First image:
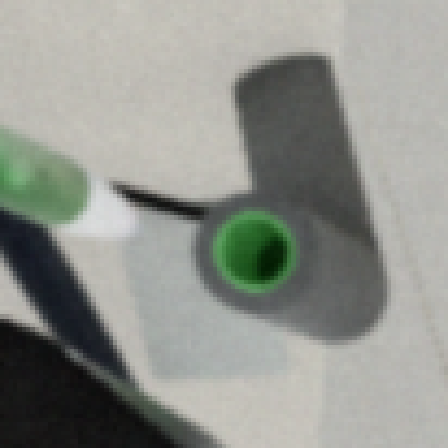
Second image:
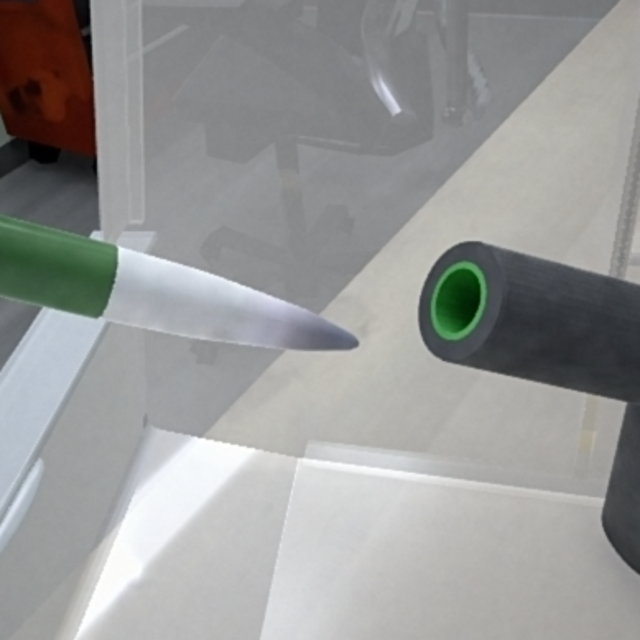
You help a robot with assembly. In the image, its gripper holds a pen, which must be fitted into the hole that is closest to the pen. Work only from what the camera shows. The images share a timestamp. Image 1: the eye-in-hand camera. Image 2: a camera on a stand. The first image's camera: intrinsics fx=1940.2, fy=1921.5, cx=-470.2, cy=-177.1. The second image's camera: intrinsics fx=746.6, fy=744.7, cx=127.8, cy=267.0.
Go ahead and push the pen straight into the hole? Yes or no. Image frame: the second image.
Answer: No. Shift the pen 8.3 mm up in the image and 6.3 mm farther from the camera. Then guide it straight in.
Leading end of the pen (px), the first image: (137, 227)
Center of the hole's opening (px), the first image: (254, 251)
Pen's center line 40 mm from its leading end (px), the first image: (31, 180)
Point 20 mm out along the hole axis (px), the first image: (209, 230)
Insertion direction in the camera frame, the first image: [0.57, 0.31, 0.76]
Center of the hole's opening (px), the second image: (457, 300)
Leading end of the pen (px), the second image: (357, 344)
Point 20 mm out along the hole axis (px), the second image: (324, 268)
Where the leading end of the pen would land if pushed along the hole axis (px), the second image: (474, 369)
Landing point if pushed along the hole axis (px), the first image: (177, 245)
